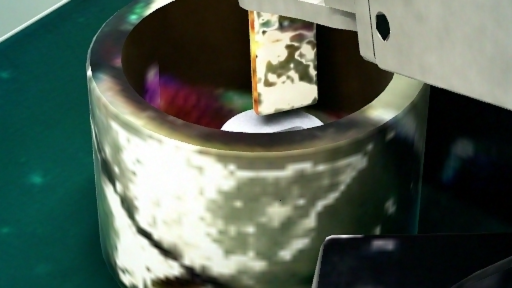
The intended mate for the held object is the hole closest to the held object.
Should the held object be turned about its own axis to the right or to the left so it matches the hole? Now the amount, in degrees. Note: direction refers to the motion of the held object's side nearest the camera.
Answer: 1.9° right
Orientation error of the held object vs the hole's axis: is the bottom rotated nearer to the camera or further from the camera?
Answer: nearer
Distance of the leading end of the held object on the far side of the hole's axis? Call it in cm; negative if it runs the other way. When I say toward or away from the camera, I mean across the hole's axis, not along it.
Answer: 0.96
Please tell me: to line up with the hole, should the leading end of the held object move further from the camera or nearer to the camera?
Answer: nearer
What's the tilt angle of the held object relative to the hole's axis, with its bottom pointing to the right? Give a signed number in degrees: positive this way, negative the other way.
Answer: 2.7
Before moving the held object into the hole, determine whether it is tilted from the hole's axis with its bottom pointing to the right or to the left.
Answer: right
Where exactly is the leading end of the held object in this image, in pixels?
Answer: [285, 108]
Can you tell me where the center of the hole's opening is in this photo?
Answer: [274, 138]
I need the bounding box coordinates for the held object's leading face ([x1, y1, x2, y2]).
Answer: [253, 99, 317, 117]
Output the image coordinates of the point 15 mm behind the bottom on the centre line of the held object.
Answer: [283, 61]
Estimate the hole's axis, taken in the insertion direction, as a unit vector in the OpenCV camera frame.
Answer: [0.00, 0.81, 0.59]
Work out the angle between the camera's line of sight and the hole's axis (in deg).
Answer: 54.4
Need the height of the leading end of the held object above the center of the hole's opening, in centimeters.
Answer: 0.38
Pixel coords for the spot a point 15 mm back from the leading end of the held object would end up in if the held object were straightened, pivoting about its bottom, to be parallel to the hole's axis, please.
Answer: [286, 65]
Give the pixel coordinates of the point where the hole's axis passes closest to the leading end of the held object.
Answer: [274, 127]
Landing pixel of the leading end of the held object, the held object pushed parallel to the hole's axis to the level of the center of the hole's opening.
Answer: [285, 119]
